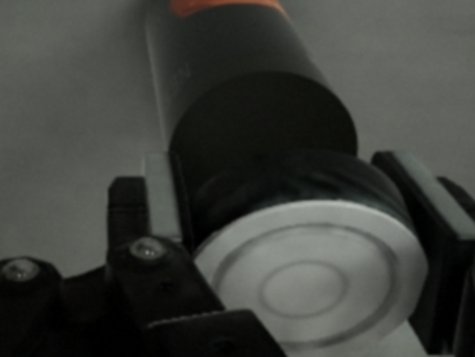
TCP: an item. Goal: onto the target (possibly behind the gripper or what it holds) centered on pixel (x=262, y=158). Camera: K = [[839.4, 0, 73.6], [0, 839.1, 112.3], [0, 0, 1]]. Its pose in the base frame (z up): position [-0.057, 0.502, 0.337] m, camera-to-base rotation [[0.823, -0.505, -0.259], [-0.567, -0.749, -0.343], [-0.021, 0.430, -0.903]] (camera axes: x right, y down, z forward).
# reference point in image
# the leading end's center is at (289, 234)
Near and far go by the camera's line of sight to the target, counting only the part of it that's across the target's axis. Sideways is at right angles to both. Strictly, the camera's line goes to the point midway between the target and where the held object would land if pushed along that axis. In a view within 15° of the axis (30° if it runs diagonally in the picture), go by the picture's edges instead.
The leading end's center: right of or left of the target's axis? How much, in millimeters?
left, 0.3 mm
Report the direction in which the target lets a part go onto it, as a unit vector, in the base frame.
[0.00, 0.00, -1.00]
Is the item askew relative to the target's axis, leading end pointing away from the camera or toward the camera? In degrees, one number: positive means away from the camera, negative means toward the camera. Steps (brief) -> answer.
If it were straight, the item would be seen about 36° from end-on
It's seen about 47° from end-on
Its rear end leans 47 - 36 = 11° away from the camera, so its leading end points toward the camera
So: -11
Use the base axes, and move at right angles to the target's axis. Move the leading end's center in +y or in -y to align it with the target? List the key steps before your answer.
Move right ≈ 0.3 mm, along [0.98, -0.20, 0.00]
Move away from the camera ≈ 1.6 mm, along [-0.20, -0.98, 0.00]
y: 0.3 × -0.2 + 1.6 × -0.98 = -1.6 mm
So: -y
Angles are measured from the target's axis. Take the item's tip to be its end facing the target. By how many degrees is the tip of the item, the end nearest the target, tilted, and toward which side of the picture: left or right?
5° to the right
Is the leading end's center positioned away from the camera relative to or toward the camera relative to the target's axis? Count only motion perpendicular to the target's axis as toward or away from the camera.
toward
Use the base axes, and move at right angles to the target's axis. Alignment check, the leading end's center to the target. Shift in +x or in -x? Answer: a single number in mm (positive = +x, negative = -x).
0.0
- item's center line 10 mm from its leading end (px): (299, 277)
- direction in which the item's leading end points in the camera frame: [0.02, -0.61, 0.79]
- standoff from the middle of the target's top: 31.0 mm
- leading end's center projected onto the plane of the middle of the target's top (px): (258, 152)
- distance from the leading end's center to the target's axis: 1.7 mm
